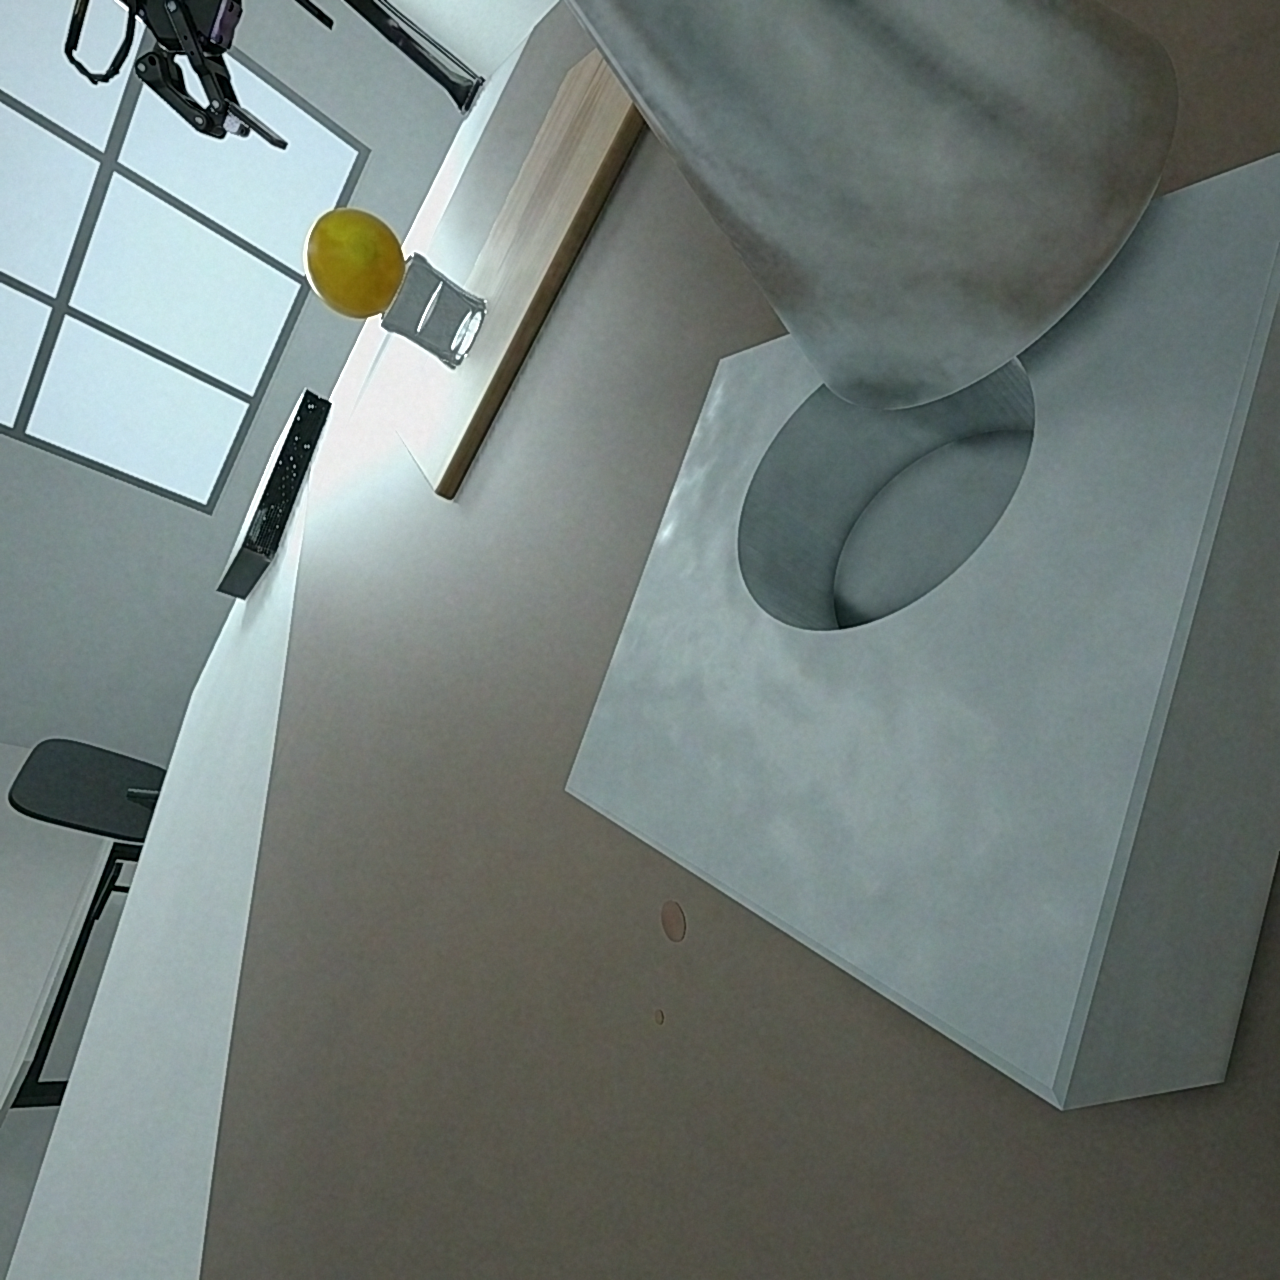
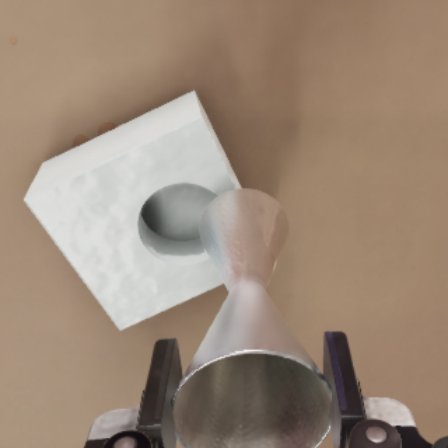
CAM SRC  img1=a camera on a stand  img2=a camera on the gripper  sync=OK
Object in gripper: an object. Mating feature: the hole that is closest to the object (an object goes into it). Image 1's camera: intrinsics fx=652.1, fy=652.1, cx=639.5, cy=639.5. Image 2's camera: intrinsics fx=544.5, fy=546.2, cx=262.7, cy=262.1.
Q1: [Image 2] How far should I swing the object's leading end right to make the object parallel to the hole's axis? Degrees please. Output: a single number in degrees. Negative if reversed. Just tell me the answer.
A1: -7
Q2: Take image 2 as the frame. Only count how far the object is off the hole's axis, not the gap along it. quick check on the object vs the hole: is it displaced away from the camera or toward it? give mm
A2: away from the camera, 3.8 mm
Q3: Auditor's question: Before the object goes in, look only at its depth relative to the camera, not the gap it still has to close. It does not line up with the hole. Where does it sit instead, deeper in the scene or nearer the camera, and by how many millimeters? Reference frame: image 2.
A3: Deeper in the scene, 3.8 mm
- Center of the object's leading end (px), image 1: (956, 235)
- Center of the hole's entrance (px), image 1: (858, 479)
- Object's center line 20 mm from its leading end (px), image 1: (846, 123)
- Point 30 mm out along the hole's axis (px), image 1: (701, 349)
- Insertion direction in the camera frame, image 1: [0.76, 0.33, 0.56]
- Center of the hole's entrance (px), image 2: (184, 225)
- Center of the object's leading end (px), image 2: (244, 230)
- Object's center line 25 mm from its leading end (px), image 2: (245, 256)
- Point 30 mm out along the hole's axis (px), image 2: (187, 256)
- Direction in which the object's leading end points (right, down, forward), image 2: [-0.05, -0.51, 0.86]
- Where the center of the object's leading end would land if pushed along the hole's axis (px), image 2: (241, 221)
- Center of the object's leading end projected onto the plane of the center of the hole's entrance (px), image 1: (991, 285)
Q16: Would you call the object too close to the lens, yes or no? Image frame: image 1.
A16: No
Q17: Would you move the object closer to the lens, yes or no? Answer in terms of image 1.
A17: Yes
